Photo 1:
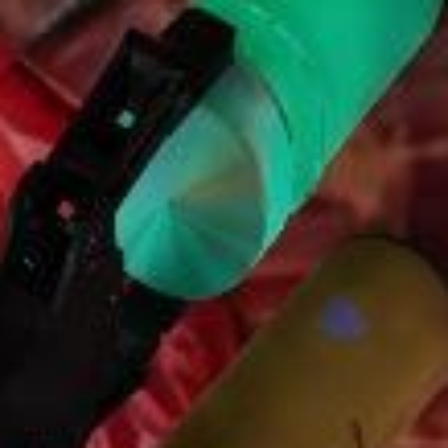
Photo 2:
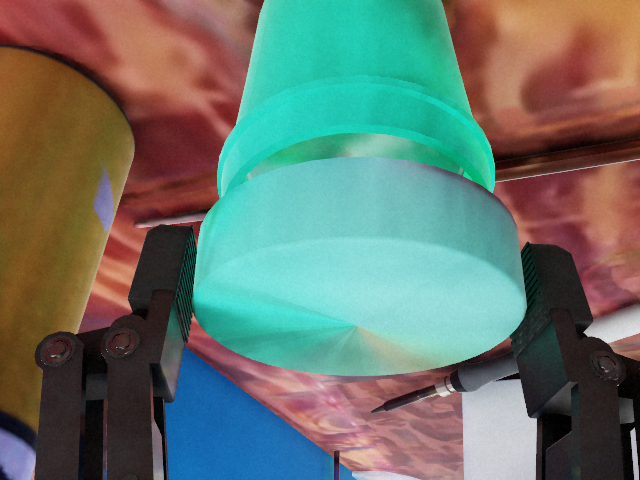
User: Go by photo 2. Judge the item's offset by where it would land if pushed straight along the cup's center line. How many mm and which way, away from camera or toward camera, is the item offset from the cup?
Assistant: 0.6 mm toward the camera.

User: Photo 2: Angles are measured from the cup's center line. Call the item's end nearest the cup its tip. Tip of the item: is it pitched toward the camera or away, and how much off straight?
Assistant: Toward, 6°

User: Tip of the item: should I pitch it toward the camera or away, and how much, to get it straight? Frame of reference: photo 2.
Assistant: Away, 6°
